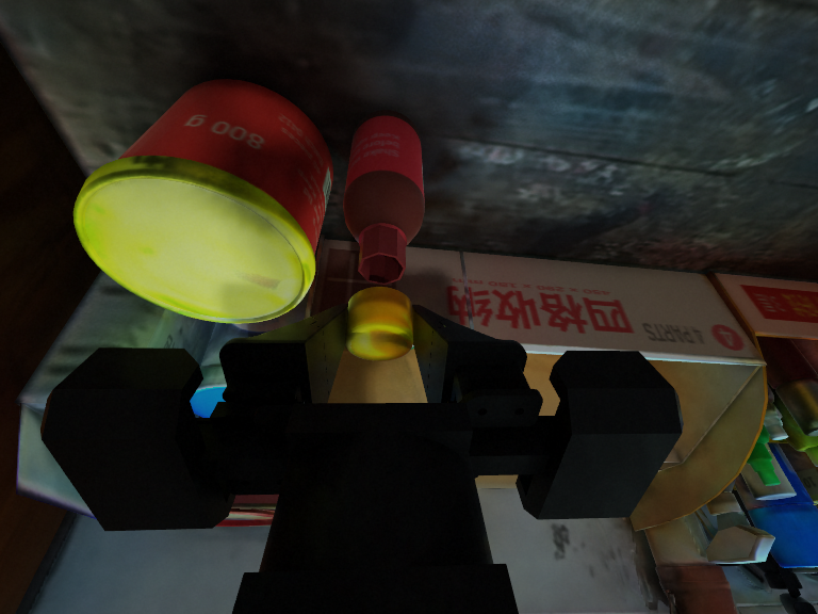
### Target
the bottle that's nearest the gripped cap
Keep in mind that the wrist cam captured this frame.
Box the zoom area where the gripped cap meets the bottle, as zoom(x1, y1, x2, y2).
zoom(280, 210, 440, 370)
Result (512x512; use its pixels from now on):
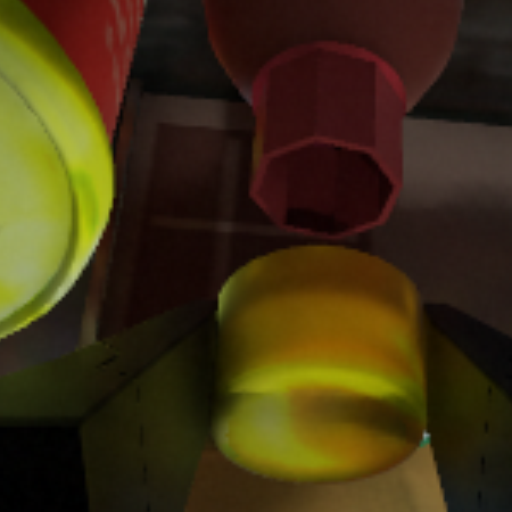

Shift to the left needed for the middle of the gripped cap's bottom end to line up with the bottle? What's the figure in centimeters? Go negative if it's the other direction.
0.0

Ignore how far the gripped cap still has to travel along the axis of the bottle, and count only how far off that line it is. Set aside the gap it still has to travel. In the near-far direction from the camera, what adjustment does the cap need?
Move it farther from the camera.

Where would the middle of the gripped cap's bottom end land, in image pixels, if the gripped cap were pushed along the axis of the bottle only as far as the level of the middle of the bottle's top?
(327, 172)

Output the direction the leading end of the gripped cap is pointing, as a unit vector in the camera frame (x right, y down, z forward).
[-0.02, -0.80, 0.60]

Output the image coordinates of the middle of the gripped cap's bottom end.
(321, 302)

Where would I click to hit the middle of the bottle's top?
(325, 190)

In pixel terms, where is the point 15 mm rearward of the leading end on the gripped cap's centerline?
(319, 376)

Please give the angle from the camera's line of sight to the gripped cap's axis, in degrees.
53

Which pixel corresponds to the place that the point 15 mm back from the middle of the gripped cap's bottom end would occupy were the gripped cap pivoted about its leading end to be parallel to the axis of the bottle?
(318, 376)
